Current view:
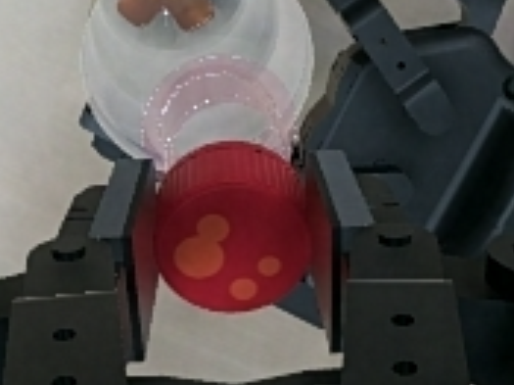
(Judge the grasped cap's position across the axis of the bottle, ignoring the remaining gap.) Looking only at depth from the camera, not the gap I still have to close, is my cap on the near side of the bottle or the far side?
It's on the far side.
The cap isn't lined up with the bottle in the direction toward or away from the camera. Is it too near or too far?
Too far
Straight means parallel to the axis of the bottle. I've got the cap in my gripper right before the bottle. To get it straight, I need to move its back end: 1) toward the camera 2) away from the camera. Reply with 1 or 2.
1
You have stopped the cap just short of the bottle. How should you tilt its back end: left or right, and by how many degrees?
Right, 7°
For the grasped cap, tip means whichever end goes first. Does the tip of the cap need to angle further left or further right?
Further left
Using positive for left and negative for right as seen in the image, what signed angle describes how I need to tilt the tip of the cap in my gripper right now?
7°
